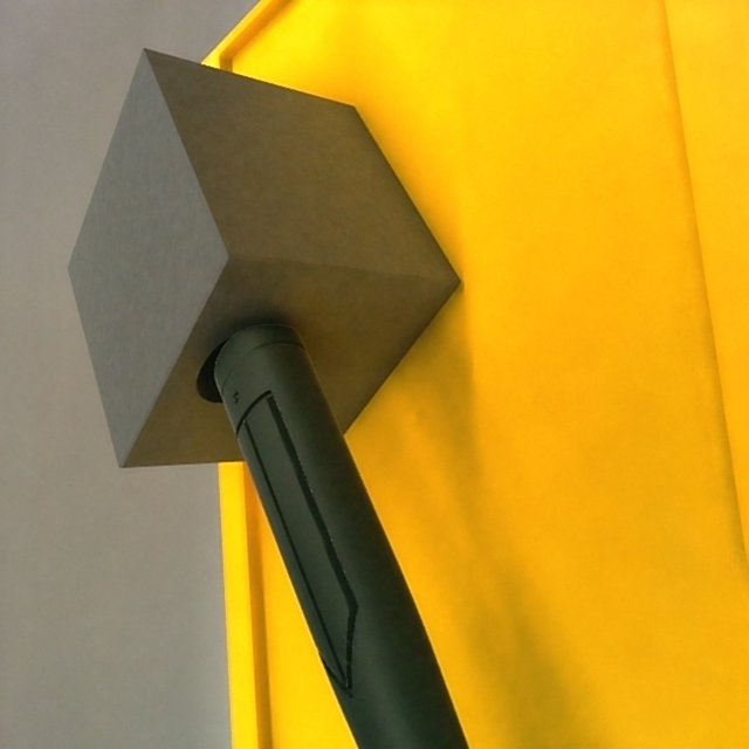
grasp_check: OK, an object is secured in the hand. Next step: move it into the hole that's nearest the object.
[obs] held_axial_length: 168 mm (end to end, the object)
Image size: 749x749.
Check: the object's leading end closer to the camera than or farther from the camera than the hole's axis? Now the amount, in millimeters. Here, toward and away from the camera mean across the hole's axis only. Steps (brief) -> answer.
Leading end at [254, 350], hole at [244, 367]
Gap along the axis ≈ 0.8 mm
Pushed straight in, it lands at [253, 346]
Its miss has a component of 16.5 px closer to the camera
Scale that way ≈ 3.21 px/mm
Offset = 16.5 / 3.21 = 5.1 mm
=> closer, 5.1 mm

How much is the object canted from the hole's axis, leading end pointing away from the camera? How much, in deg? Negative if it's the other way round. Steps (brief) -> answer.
If it were straight, the object would be seen about 54° from end-on
It's seen about 54° from end-on
Its back end leans 54 - 54 = 0°
=> 0

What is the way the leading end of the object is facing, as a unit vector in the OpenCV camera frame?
[-0.38, -0.77, 0.52]

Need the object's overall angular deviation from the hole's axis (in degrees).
1 deg
